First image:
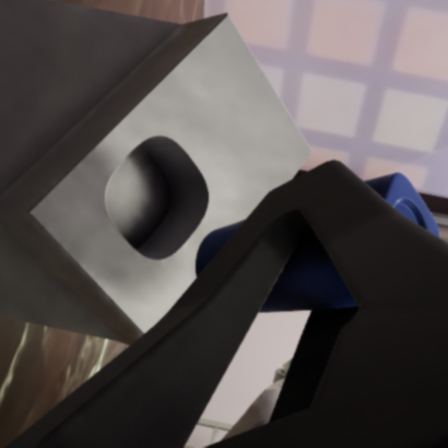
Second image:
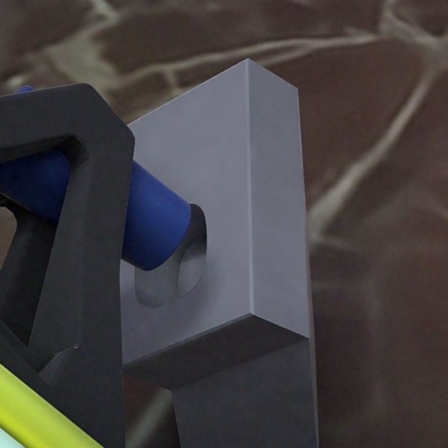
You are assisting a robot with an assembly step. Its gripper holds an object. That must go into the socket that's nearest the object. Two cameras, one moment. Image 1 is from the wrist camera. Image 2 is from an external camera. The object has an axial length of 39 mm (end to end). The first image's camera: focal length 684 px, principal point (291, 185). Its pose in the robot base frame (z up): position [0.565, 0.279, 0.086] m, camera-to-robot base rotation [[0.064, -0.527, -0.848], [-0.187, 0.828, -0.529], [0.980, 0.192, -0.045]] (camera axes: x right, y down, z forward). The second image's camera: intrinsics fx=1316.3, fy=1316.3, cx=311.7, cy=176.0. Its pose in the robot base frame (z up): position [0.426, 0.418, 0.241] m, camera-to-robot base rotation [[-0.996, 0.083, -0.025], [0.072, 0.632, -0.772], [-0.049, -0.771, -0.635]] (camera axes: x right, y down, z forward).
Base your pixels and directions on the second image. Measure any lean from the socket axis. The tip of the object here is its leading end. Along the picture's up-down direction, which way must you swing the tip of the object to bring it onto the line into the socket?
Upward

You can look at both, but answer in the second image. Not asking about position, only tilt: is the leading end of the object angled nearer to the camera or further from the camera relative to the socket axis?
Nearer

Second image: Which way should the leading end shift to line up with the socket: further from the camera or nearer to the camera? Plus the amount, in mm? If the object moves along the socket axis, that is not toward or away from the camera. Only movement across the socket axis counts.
Further, 13.9 mm
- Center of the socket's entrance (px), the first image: (160, 197)
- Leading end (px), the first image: (226, 271)
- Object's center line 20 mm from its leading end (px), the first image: (310, 253)
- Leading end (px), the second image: (164, 235)
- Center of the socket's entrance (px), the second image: (169, 255)
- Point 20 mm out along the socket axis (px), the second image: (96, 223)
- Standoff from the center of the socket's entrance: 14.0 mm
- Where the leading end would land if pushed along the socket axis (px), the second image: (215, 258)
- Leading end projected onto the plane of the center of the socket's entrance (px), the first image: (181, 264)
